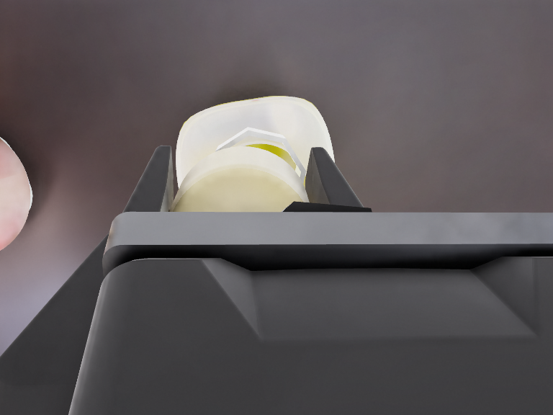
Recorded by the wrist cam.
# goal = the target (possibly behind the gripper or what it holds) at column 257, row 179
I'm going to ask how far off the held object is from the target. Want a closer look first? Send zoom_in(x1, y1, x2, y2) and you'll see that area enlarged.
zoom_in(110, 80, 350, 320)
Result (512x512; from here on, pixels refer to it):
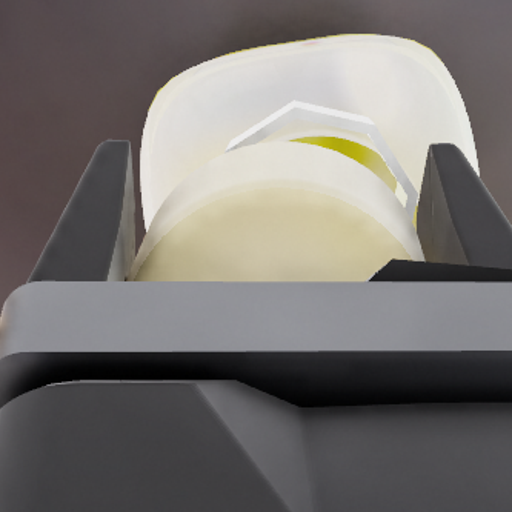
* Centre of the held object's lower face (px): (281, 283)
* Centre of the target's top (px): (314, 212)
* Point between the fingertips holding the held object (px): (279, 176)
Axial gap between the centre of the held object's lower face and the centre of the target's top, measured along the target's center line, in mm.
Unclear when looking along the axis: probably 18 to 38 mm. A look from the side would help.
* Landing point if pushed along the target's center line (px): (281, 251)
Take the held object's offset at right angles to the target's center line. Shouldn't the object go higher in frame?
Yes
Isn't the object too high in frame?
No
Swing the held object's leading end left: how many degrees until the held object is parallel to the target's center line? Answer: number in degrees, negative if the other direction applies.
0.5
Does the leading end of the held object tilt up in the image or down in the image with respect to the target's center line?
Up
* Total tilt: 6.5°
